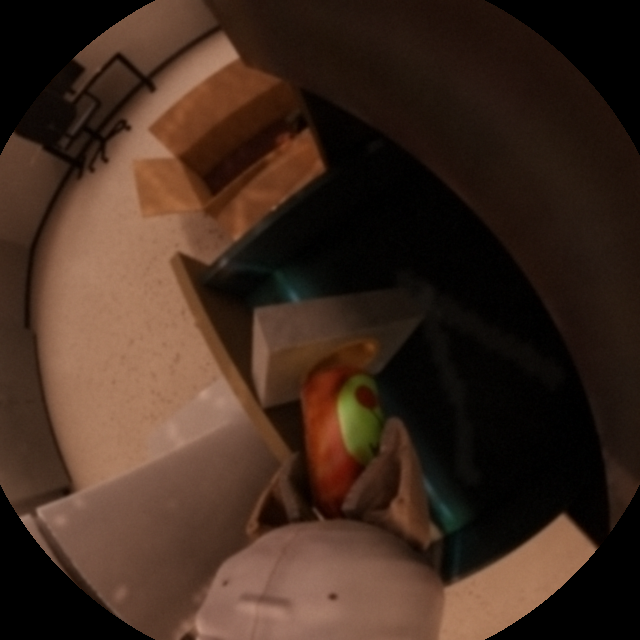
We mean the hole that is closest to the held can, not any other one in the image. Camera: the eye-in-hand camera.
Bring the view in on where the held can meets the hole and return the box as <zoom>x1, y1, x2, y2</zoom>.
<zoom>260, 330, 470, 540</zoom>
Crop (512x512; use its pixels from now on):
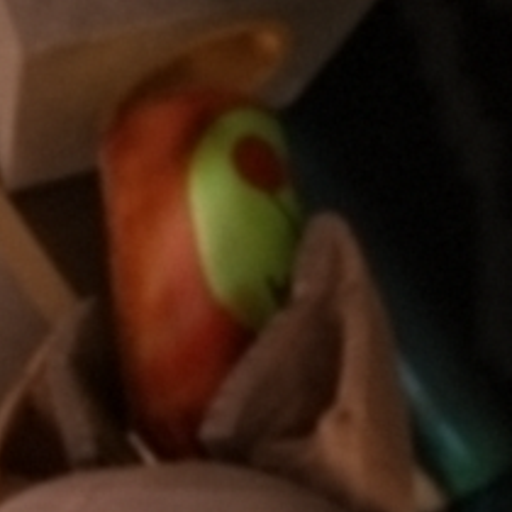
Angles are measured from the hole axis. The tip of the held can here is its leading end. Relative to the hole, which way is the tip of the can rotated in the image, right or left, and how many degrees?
Right, 13 degrees
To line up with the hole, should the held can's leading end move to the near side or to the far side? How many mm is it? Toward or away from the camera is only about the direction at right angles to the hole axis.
Unclear from this view: probably between 8.0 mm to the near side and 3.0 mm to the far side. A closer look or another angle would help.
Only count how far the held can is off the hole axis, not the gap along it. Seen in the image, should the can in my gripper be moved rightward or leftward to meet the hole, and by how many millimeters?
Rightward, 10.0 mm
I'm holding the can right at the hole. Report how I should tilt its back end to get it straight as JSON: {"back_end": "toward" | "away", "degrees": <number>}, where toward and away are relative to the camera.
{"back_end": "away", "degrees": 14}
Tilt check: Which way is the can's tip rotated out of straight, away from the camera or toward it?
The tip is rotated 14° away from the camera.
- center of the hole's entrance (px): (198, 86)
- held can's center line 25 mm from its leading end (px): (197, 181)
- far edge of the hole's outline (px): (209, 112)
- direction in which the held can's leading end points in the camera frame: [-0.12, -0.69, 0.71]
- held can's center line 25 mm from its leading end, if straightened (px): (215, 181)
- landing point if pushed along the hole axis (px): (176, 103)
